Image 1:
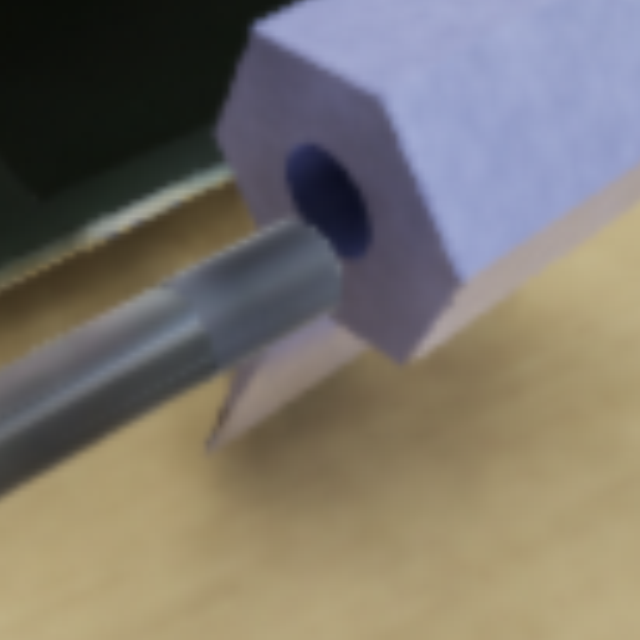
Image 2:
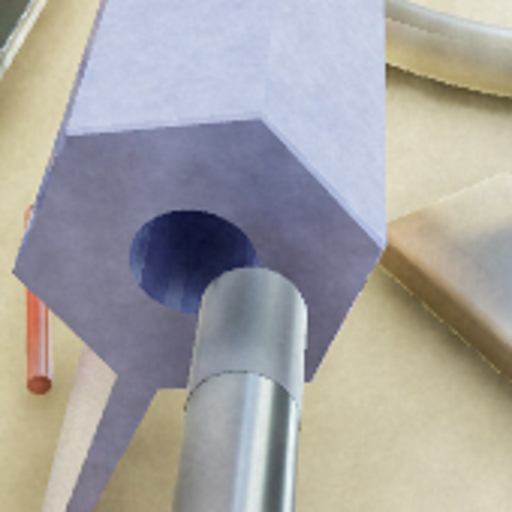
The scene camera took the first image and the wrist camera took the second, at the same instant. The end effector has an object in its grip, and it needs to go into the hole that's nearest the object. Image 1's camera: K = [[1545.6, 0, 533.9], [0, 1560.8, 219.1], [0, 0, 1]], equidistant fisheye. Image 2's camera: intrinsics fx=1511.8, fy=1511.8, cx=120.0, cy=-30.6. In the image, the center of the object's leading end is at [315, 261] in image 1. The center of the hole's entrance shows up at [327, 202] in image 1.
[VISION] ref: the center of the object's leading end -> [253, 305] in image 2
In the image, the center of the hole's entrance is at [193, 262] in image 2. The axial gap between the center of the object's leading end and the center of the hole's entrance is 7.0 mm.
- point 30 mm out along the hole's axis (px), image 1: [64, 361]
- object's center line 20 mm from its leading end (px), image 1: [135, 359]
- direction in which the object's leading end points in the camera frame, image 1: [0.65, -0.38, 0.66]
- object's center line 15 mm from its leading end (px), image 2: [242, 416]
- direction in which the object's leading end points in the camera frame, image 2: [0.14, -0.38, 0.92]
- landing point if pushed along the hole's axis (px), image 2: [259, 254]
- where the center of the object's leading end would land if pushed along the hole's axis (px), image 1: [372, 225]
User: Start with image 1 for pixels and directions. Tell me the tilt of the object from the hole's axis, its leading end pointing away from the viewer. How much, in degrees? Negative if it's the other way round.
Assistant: 5
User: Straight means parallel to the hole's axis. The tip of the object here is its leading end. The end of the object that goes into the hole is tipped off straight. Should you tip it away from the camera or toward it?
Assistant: toward
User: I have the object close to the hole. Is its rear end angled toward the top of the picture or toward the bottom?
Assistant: Top
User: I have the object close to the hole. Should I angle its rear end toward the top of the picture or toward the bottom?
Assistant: Bottom
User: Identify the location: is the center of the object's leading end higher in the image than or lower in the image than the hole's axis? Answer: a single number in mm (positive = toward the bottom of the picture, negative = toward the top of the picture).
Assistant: 4
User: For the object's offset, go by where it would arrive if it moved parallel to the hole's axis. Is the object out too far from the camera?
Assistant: No
